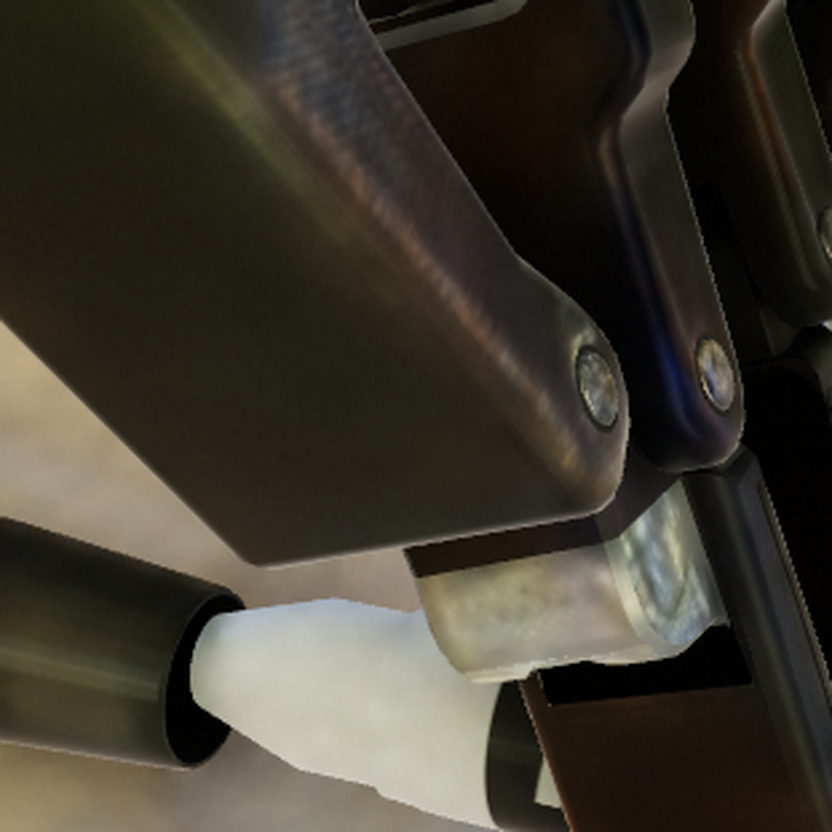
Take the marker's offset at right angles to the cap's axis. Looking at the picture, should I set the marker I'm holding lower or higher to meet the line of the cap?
lower

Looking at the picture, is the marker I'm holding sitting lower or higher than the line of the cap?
higher

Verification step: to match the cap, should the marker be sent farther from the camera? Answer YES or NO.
YES
